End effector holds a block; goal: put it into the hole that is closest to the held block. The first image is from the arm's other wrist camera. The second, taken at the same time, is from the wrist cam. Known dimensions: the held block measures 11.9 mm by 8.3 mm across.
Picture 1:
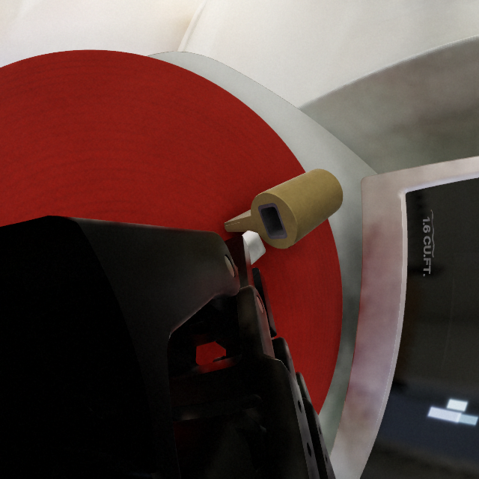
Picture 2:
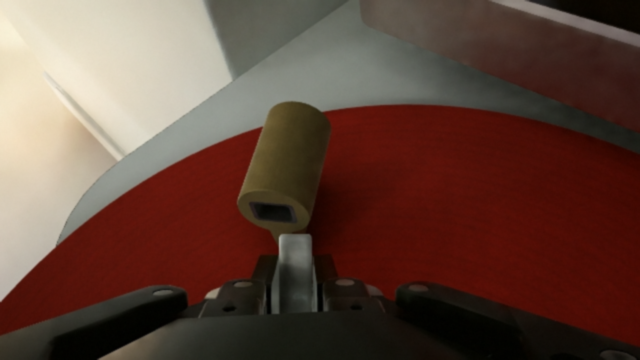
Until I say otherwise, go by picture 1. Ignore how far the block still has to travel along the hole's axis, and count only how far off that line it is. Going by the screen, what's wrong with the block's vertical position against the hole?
It's low

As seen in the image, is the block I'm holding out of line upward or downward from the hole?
downward

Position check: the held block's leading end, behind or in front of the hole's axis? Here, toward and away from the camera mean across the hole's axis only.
behind

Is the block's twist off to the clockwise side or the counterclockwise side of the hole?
clockwise

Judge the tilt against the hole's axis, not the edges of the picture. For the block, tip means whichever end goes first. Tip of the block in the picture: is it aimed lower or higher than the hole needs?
higher

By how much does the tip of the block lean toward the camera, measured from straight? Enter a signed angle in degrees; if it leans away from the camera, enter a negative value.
12°

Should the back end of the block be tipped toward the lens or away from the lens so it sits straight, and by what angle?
Toward the lens, 12°

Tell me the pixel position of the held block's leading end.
[257, 240]

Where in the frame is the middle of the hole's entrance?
[272, 221]

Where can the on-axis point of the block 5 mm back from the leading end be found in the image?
[250, 246]

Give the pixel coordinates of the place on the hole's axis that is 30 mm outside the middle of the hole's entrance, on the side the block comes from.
[220, 252]

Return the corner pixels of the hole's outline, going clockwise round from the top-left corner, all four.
[259, 209], [274, 206], [285, 235], [269, 236]

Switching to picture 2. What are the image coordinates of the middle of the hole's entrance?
[273, 212]

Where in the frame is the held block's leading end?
[295, 237]

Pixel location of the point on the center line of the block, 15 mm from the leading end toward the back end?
[295, 275]

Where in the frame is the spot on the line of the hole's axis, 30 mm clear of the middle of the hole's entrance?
[251, 288]

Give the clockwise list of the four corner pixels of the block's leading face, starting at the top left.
[279, 232], [311, 232], [310, 241], [279, 241]

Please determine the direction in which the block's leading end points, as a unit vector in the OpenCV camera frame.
[-0.03, -0.87, 0.49]

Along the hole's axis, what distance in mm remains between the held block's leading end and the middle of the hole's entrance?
3.3 mm

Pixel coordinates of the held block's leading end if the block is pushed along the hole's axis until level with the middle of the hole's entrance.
[297, 229]

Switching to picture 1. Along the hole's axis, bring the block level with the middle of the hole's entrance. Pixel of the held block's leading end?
[262, 237]

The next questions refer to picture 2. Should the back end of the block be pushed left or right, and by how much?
Left, 13°

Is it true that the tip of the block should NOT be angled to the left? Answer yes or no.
yes
